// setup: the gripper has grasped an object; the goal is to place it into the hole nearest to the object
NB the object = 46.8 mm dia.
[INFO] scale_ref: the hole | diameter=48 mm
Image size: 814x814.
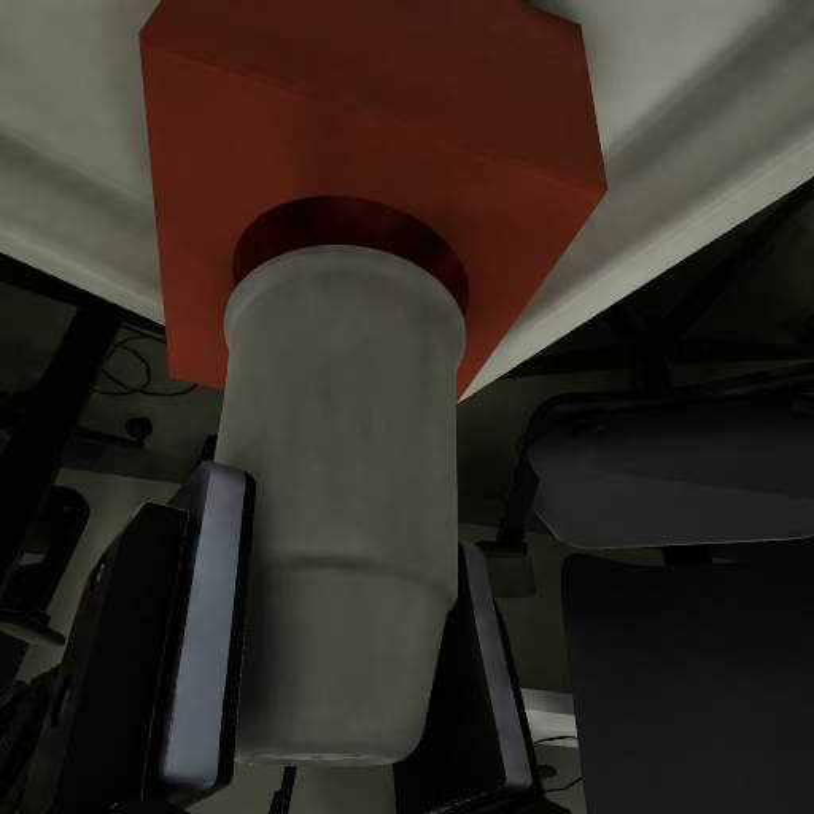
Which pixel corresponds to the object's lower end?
(347,337)
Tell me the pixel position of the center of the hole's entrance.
(351,295)
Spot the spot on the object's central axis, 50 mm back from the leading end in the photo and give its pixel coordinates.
(329,587)
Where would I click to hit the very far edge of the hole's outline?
(339,363)
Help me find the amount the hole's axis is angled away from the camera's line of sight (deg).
47.5 degrees
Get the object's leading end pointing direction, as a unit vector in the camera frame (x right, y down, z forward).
[-0.01, -0.82, 0.58]
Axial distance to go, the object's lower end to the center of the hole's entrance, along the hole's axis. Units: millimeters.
9.3 mm
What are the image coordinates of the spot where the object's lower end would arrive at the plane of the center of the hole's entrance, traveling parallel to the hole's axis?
(353,302)
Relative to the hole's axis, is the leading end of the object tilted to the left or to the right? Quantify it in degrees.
Left, 4.4 degrees
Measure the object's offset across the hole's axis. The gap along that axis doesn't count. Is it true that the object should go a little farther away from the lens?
No
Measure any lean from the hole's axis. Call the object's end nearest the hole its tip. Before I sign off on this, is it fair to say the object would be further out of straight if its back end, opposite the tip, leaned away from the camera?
No
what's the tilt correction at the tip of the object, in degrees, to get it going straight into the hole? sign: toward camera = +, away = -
+3.7°
